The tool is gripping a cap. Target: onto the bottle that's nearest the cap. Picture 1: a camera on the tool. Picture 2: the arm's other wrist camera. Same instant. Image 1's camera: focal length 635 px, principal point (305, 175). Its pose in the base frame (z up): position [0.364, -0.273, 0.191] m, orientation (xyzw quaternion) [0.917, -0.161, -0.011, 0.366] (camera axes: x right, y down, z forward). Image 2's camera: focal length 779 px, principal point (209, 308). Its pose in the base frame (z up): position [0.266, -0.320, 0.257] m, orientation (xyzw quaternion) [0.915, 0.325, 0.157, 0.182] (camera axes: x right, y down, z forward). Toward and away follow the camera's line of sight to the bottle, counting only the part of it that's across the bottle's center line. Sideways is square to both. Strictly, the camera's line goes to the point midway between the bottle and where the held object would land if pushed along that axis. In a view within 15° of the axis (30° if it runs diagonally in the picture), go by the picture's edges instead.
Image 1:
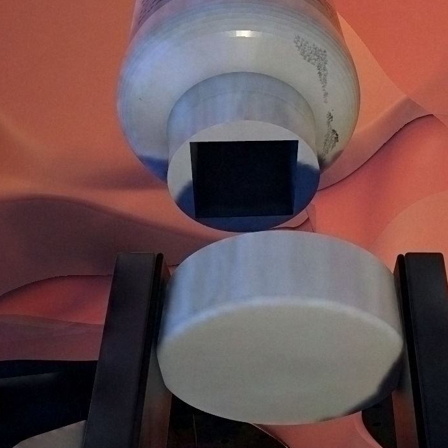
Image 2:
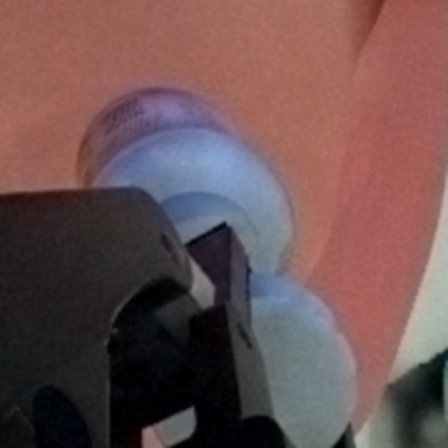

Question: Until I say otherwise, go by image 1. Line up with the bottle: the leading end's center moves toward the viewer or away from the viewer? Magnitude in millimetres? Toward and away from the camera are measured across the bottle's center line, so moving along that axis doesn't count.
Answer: 0 mm
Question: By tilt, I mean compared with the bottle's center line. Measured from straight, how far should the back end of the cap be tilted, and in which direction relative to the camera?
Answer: 2°, toward the camera
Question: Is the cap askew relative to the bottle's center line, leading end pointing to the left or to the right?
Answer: Right
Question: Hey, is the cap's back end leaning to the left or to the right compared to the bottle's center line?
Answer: Left
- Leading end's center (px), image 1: (283, 305)
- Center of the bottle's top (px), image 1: (244, 181)
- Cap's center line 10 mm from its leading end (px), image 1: (282, 359)
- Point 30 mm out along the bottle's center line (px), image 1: (249, 301)
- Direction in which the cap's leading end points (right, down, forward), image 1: [-0.01, -0.71, 0.71]
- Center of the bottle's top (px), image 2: (205, 280)
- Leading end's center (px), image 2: (245, 366)
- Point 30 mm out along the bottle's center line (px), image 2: (230, 342)
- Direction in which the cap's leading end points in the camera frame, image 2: [-0.09, -0.39, 0.92]
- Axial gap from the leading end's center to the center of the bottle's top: 31 mm
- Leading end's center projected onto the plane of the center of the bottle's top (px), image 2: (217, 299)
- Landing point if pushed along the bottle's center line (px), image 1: (272, 179)
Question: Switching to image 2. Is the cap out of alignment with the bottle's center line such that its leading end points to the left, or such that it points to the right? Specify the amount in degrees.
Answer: Right, 3°
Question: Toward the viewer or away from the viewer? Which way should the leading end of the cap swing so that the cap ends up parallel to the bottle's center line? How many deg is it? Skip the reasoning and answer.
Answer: Toward, 4°
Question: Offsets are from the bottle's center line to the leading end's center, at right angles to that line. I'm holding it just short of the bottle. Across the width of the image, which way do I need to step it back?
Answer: To the left.
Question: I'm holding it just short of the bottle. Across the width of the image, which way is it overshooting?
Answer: To the right.
